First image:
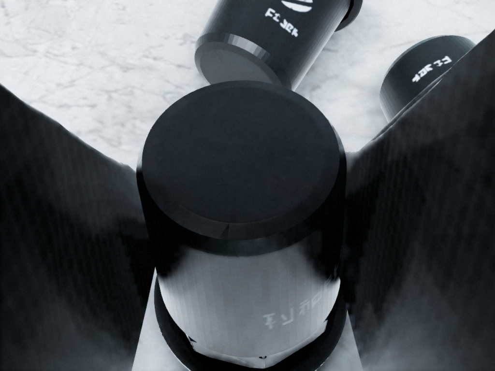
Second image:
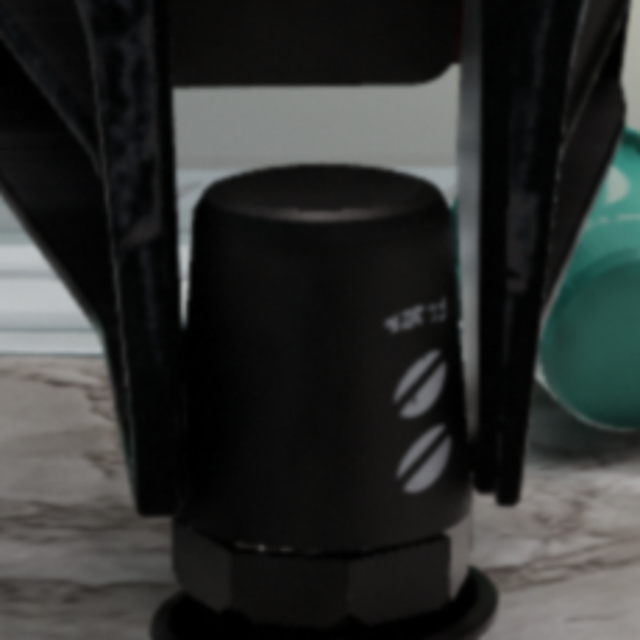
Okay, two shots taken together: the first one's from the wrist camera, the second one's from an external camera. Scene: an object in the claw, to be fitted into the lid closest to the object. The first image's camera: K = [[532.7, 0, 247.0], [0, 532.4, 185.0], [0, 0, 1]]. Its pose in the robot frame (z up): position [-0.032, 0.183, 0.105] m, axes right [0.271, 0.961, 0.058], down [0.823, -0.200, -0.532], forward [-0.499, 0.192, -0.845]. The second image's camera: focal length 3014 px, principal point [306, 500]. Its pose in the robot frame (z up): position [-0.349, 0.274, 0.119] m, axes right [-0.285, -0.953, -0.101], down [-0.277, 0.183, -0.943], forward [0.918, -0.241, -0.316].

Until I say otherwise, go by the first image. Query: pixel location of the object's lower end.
[250, 284]
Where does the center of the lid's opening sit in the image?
[251, 289]
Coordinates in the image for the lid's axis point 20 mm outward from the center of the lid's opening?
[260, 242]
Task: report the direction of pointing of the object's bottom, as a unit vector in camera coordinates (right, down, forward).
[0.04, 0.55, 0.84]
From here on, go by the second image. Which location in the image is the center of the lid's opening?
[322, 604]
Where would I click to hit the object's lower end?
[323, 575]
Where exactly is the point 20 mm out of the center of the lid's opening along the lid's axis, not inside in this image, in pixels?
[303, 421]
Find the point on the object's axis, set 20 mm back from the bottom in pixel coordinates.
[322, 390]
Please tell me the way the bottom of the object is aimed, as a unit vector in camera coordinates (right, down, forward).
[0.01, 0.94, 0.33]
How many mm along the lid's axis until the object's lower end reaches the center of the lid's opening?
3.2 mm
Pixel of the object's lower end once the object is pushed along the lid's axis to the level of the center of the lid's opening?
[326, 604]
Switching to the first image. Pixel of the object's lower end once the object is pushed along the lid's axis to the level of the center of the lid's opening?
[249, 290]
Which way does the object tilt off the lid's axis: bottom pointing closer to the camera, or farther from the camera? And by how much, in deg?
0 deg
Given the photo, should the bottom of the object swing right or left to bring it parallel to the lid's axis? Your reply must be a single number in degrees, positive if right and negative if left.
-6
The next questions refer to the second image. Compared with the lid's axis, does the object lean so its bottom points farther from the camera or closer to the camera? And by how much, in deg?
1 deg farther
